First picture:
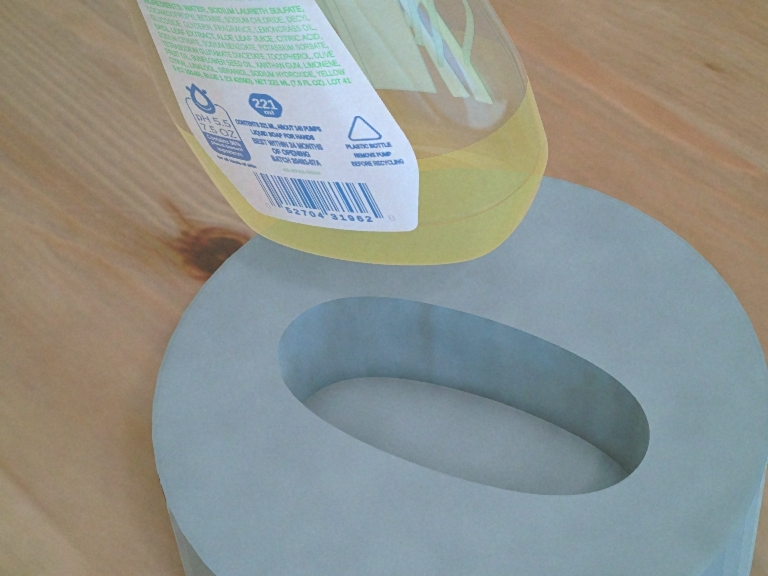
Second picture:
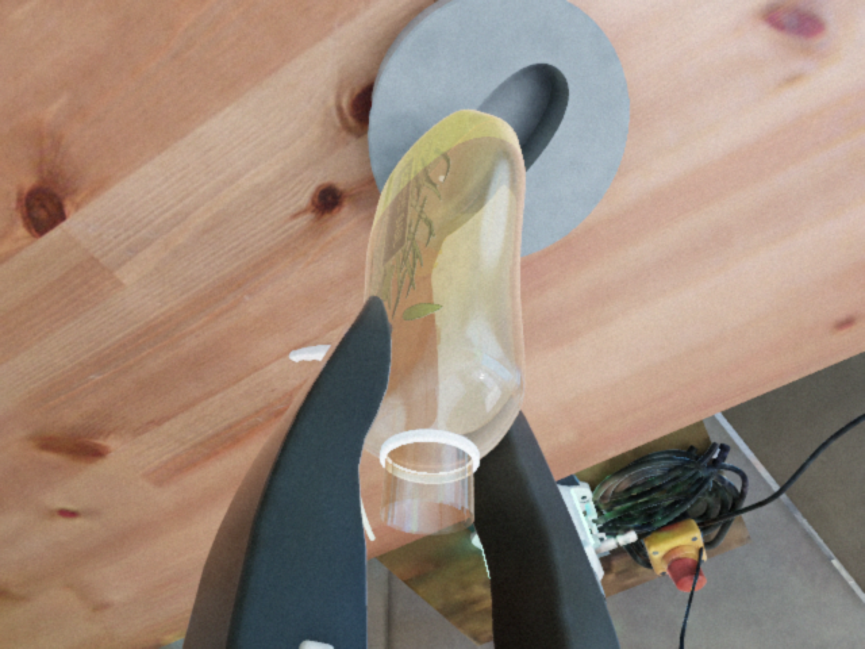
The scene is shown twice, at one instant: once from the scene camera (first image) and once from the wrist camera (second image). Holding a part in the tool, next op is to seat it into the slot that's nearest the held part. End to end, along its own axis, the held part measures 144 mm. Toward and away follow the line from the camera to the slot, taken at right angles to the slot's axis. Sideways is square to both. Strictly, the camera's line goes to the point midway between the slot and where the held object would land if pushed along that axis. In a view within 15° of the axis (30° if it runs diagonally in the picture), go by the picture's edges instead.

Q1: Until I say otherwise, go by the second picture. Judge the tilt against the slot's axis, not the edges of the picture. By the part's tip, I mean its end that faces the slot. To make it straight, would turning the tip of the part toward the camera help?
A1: No

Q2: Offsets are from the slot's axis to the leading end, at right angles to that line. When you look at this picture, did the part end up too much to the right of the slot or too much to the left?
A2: left

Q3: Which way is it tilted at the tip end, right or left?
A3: right

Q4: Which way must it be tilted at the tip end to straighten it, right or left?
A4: left
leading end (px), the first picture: (390, 195)
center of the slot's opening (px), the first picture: (458, 391)
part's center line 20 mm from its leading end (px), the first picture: (355, 122)
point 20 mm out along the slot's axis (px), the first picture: (455, 327)
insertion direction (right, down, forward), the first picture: [0.06, 0.64, 0.77]
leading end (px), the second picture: (442, 175)
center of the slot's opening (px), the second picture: (500, 144)
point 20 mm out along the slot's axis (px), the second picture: (509, 156)
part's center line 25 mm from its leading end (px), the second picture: (440, 210)
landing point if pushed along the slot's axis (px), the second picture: (436, 157)
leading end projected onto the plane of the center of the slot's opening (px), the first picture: (398, 285)
